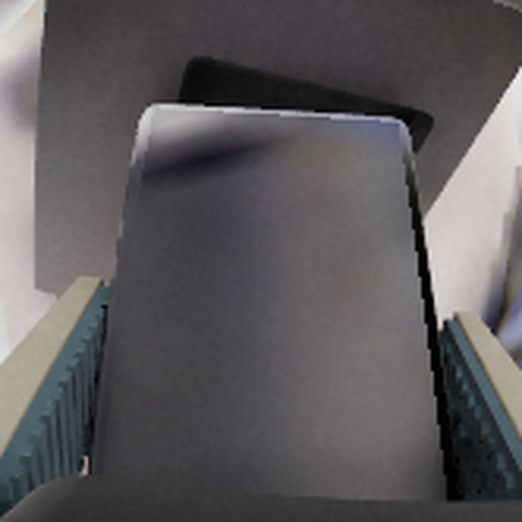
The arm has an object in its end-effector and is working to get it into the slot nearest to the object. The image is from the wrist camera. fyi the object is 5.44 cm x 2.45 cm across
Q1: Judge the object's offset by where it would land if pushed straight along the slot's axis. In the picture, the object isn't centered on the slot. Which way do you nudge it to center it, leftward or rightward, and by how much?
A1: Rightward, 5.9 mm
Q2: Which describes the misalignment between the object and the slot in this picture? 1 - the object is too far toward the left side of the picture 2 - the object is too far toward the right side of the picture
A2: 1
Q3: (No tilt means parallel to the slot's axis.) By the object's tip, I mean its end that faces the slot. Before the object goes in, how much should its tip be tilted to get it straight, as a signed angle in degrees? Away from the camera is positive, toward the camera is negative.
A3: +3°
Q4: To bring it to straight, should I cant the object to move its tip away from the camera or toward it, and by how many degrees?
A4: Tip away from the camera, 3°
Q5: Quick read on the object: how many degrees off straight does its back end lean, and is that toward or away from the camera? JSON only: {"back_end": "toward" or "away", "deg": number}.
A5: {"back_end": "away", "deg": 3}
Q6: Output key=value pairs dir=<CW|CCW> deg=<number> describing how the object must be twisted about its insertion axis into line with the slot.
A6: dir=CW deg=12
